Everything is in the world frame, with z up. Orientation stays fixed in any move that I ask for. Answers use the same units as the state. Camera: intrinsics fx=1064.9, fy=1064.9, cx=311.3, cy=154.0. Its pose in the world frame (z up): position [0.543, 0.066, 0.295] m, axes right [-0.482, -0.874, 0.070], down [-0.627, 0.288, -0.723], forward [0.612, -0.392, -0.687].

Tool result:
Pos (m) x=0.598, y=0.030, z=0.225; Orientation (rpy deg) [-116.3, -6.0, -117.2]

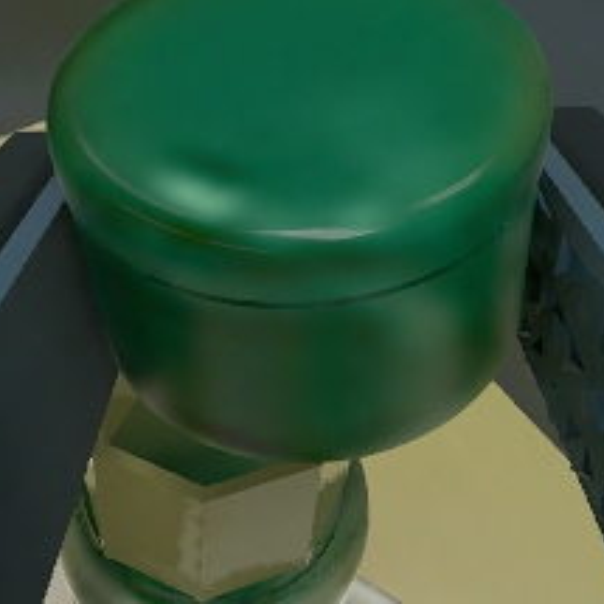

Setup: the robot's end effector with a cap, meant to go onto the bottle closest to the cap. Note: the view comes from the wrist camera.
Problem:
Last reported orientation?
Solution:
[-116.3, -6.0, -117.2]

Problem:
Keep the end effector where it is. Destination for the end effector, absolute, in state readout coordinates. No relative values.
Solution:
x=0.598, y=0.030, z=0.225

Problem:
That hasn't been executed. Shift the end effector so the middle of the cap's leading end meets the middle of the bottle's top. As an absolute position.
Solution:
x=0.605, y=0.035, z=0.208
